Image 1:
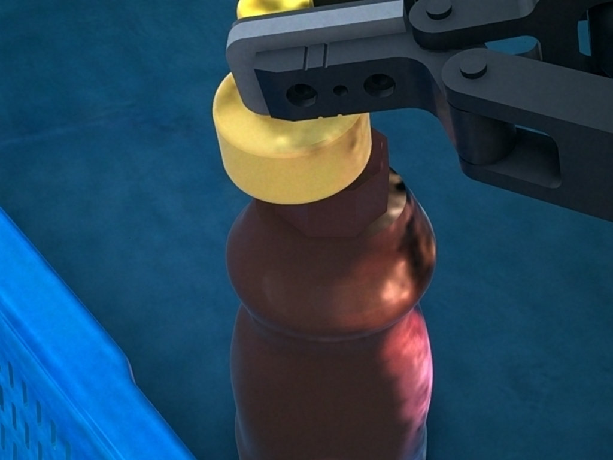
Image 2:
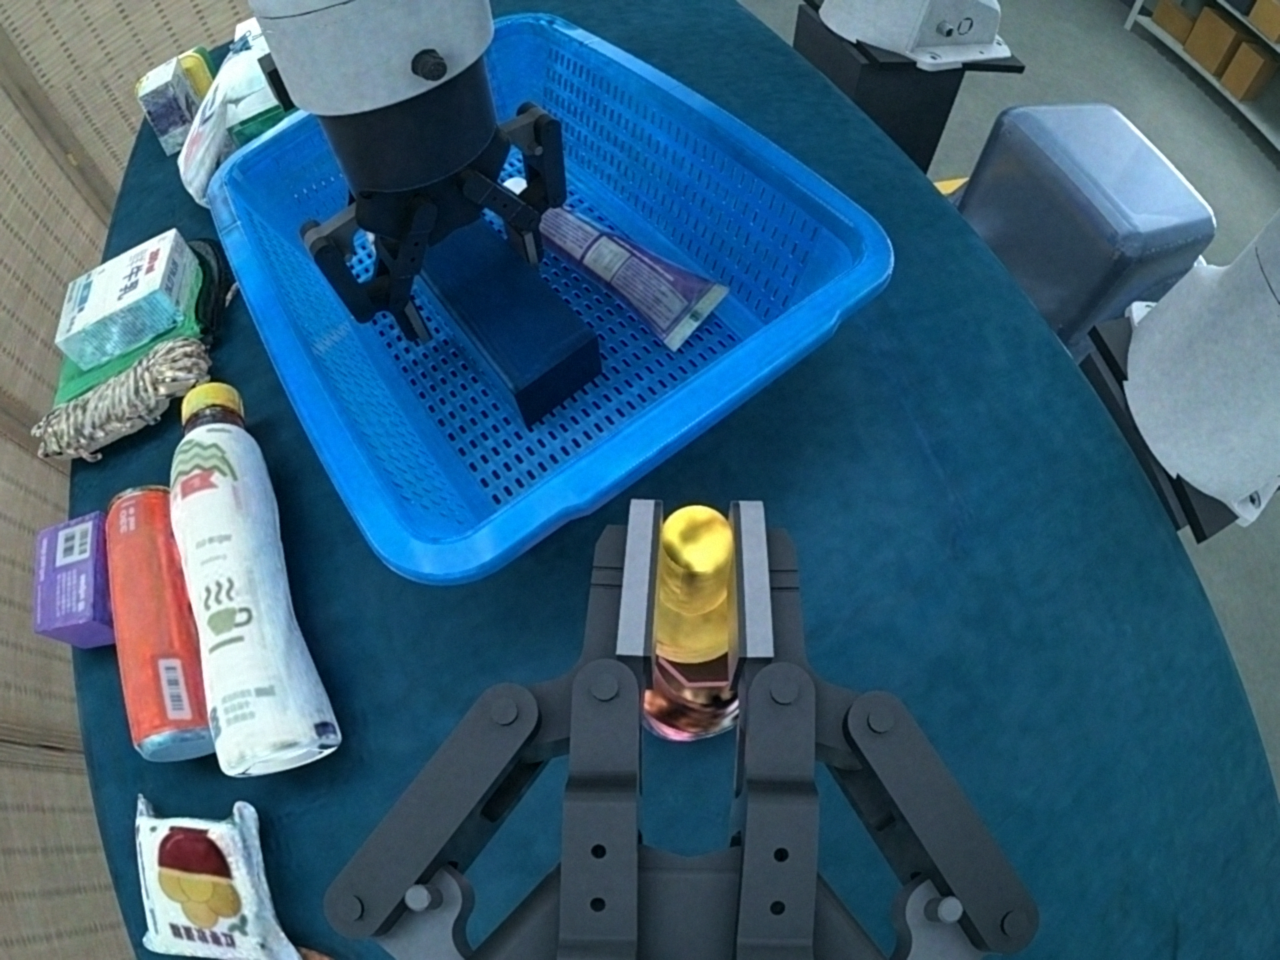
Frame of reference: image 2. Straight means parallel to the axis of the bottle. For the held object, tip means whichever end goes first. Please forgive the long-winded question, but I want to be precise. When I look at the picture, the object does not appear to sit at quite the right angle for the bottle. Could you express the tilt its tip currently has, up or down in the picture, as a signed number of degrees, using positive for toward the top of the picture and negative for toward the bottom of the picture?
-5°
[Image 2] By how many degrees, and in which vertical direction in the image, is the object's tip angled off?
5° down
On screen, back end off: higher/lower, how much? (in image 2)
Higher, 5°
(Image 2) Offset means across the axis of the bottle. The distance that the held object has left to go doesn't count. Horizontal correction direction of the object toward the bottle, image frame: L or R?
R
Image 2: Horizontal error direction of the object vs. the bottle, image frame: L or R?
L
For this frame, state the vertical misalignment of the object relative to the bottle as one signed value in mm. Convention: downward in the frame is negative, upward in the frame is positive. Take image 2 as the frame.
+8.2 mm
